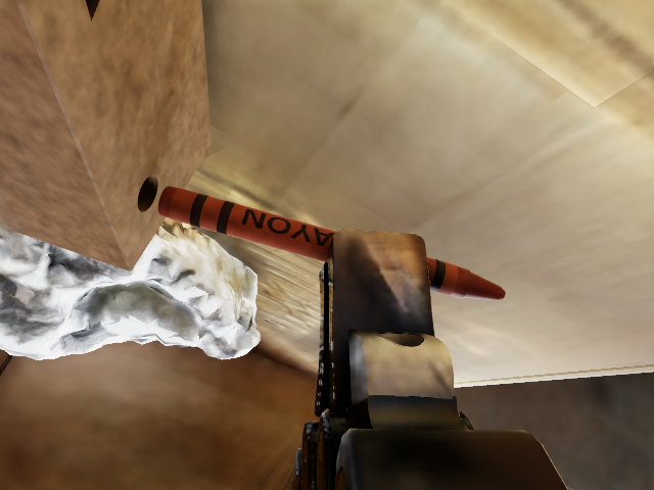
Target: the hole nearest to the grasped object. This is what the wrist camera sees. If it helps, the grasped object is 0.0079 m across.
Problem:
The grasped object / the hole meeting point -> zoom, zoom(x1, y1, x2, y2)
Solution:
zoom(90, 120, 280, 310)
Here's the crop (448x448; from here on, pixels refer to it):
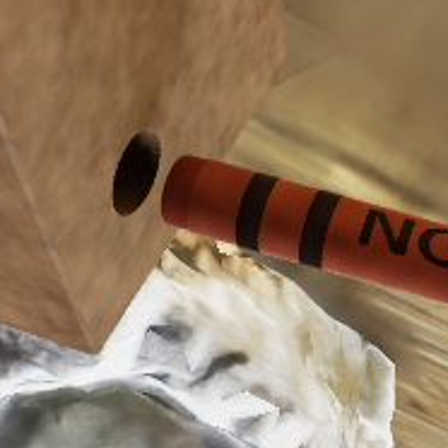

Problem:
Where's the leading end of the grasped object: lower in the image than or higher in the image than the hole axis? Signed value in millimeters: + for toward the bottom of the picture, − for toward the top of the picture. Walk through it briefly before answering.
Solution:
Leading end at x=174, y=188, hole at x=137, y=172
Gap along the axis ≈ 4.1 mm
Pushed straight in, it lands at x=136, y=175
Its miss has a component of 3.1 px toward the bottom of the picture
Scale that way ≈ 9.82 px/mm
Offset = 3.1 / 9.82 = 0.3 mm
Answer: 0.3

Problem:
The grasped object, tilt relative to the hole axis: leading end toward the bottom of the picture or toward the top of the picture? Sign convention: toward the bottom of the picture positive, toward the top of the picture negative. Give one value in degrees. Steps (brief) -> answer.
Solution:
Leading end at x=174, y=188
20 mm back along its center line: x=364, y=241
If it were straight, that would be at x=359, y=251
The difference has a component of 11.4 px toward the top of the picture
At about 9.81 px/mm, that's 11.4 / 9.81 = 1.2 mm
Its tail end leans asin(1.2 / 20) = 3° that way, so its leading end points toward the bottom of the picture
Answer: 3
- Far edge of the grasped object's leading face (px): x=185, y=192
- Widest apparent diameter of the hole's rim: 92 px
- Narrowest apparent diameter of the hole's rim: 40 px
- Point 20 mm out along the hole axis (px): x=322, y=235
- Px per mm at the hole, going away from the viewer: 4.3
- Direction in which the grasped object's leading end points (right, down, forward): [-0.96, -0.27, -0.04]
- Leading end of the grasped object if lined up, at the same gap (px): x=175, y=185
